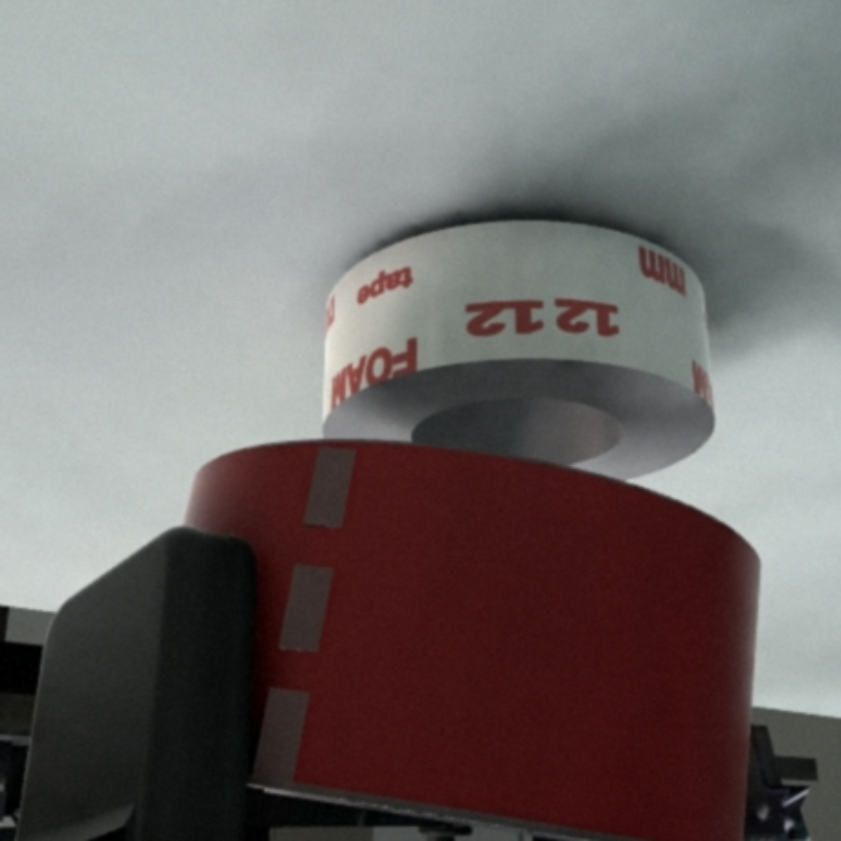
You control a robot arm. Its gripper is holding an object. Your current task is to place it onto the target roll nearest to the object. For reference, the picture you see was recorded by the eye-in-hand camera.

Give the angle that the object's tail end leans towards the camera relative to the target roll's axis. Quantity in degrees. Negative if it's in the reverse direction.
-0.3

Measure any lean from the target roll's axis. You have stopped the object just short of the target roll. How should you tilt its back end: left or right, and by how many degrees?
Right, 9.1°

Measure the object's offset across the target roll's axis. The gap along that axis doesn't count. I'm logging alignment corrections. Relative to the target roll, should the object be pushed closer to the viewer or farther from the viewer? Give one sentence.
It should be pushed farther from the viewer.

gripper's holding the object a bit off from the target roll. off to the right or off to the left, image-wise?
to the left

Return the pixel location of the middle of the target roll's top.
x=516, y=437

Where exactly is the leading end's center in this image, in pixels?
x=471, y=536

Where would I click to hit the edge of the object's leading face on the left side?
x=198, y=498

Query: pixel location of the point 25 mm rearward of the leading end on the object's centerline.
x=429, y=810

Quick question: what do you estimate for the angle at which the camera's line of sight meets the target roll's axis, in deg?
70.1°

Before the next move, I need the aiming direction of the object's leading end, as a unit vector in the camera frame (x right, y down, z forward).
[0.15, -0.94, 0.31]

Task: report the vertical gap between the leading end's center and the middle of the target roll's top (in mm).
18 mm

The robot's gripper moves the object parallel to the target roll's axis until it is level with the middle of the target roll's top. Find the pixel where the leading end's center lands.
x=469, y=363

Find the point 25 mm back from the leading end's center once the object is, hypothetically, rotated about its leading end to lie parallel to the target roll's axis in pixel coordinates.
x=474, y=814
